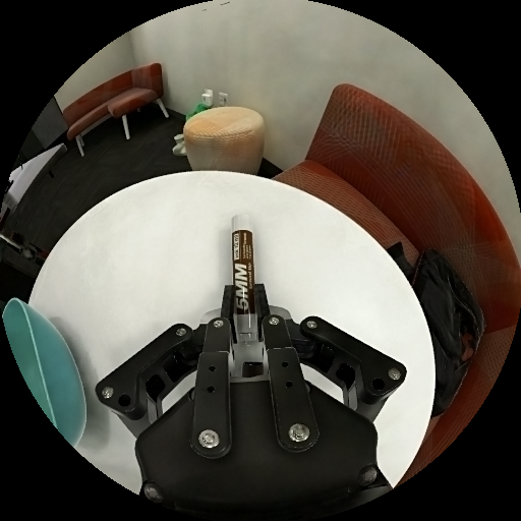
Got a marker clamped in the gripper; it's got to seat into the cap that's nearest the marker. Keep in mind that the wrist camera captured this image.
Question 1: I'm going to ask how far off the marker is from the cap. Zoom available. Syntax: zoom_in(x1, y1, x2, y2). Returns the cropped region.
zoom_in(190, 260, 310, 380)
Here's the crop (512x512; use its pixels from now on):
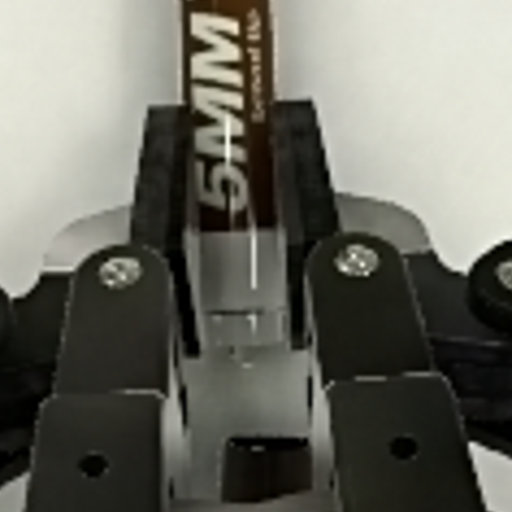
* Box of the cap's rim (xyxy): [226, 435, 311, 449]
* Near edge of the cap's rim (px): [269, 449]
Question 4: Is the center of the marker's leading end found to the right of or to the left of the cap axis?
Left
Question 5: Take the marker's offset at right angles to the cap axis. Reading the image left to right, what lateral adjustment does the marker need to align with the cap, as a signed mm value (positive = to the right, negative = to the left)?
+4.4 mm
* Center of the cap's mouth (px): [268, 442]
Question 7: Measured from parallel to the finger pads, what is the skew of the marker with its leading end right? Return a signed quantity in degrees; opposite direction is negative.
0
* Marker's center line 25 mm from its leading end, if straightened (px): [250, 219]
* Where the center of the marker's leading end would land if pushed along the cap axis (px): [242, 443]
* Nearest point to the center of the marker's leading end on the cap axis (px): [271, 365]
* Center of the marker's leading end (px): [245, 365]
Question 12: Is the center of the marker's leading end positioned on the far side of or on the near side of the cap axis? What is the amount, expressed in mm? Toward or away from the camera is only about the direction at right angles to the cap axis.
Unclear from this view: probably between 13.0 mm to the near side and 6.0 mm to the far side. I'd look again from closer, or from another side.
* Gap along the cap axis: 13.7 mm
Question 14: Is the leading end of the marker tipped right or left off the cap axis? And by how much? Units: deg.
6 degrees right
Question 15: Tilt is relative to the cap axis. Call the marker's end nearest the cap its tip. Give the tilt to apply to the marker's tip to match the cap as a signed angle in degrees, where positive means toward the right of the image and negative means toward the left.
-6°
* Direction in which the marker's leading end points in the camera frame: [0.07, 0.94, -0.33]
